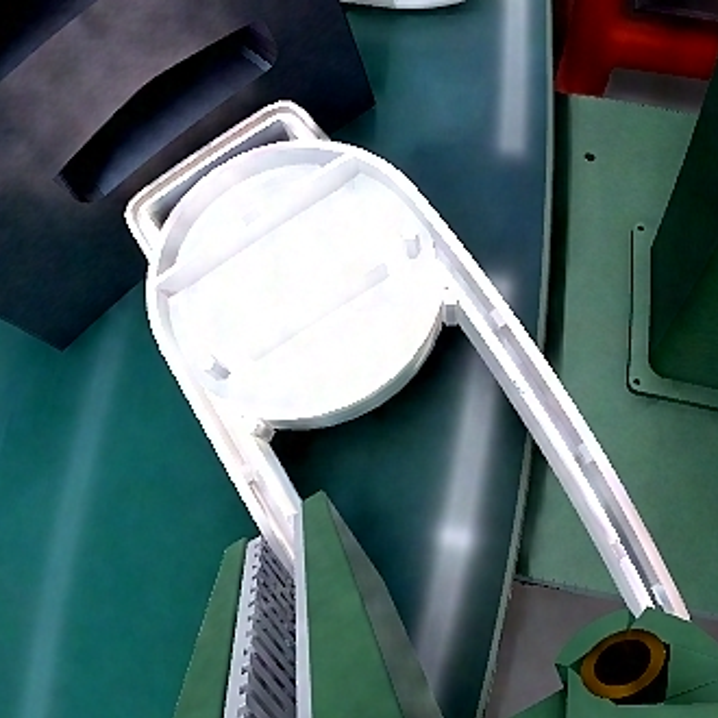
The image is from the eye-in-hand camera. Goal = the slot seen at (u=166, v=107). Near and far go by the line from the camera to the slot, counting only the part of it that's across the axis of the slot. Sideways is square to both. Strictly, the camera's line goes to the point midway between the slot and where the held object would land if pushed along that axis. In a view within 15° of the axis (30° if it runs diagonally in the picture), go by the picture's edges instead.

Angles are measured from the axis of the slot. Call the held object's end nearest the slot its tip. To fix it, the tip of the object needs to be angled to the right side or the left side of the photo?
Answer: It needs to be angled to the left side.
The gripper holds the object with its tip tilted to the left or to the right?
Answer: The tip is tilted to the right.
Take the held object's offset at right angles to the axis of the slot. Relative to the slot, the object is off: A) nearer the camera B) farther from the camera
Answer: B
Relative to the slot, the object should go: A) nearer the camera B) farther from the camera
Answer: A
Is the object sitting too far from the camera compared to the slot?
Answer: Yes
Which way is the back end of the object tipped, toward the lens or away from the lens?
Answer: Away from the lens
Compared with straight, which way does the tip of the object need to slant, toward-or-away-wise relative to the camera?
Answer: Away from the camera
